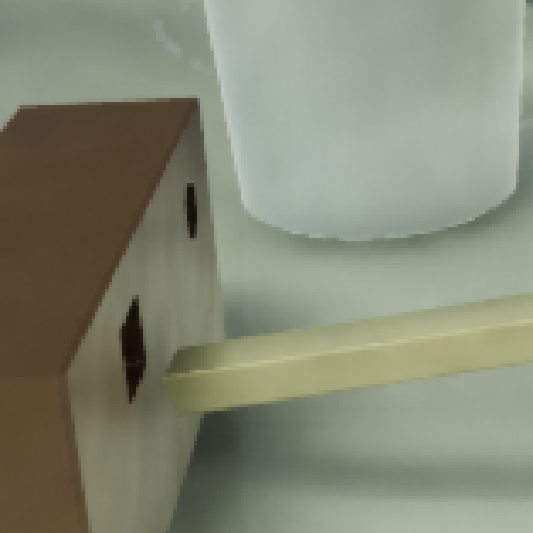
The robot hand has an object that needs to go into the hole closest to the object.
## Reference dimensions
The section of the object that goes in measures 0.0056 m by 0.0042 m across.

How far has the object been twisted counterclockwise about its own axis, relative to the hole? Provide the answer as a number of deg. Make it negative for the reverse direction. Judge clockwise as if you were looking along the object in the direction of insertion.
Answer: 2
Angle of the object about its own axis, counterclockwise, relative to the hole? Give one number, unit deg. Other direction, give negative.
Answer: 2
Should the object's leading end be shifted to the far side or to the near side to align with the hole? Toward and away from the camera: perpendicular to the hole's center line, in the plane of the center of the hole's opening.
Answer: near side
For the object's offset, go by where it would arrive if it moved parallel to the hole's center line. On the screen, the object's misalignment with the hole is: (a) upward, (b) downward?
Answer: (b) downward
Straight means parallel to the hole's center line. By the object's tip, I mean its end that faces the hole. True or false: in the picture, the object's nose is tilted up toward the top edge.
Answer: False
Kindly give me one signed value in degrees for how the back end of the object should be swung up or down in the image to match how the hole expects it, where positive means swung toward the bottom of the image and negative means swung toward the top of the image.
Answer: +6°
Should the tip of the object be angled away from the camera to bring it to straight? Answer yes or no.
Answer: no
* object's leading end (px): x=177, y=382
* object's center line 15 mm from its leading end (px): x=340, y=356
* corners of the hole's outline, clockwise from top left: x=137, y=291, x=146, y=364, x=129, y=407, x=119, y=331
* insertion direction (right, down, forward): [-1.00, 0.05, 0.03]
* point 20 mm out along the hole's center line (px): x=374, y=337
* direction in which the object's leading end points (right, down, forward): [-0.97, 0.16, 0.20]
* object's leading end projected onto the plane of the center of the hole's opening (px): x=157, y=383
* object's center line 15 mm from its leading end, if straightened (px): x=347, y=374
